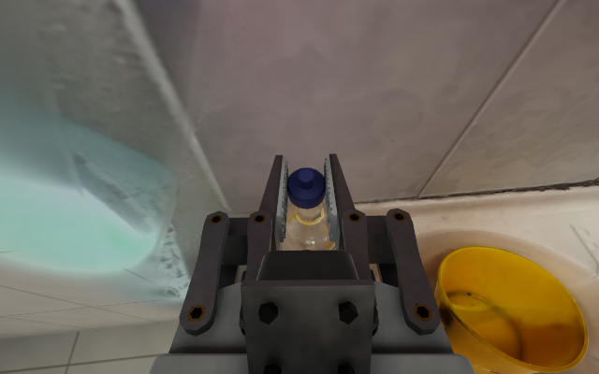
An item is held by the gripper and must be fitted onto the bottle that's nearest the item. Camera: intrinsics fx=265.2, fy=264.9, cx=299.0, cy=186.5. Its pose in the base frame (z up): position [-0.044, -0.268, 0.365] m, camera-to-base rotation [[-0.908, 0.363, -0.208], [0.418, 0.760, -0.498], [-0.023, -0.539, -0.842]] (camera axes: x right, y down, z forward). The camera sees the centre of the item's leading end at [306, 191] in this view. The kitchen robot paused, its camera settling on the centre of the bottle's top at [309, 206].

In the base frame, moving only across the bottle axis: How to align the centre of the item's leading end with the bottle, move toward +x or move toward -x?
-x
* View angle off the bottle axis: 28 deg
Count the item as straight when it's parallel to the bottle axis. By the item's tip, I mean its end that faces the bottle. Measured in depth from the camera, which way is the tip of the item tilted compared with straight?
Away from the camera
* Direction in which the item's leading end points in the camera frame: [0.04, 0.45, 0.89]
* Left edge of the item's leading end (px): [287, 191]
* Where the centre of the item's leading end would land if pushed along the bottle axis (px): [306, 209]
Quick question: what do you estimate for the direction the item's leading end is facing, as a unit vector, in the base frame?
[-0.06, -0.09, -0.99]
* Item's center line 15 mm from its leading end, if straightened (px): [306, 178]
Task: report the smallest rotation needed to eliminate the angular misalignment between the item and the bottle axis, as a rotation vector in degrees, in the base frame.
[5, -3, 0]
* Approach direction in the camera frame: [0.02, 0.54, 0.84]
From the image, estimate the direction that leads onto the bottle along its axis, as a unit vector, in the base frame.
[0.00, 0.00, -1.00]
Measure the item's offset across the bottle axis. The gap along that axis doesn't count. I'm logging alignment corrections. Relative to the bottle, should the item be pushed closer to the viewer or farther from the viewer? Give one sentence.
It should be pushed farther from the viewer.
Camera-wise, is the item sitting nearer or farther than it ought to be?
nearer
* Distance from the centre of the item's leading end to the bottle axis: 3.8 mm
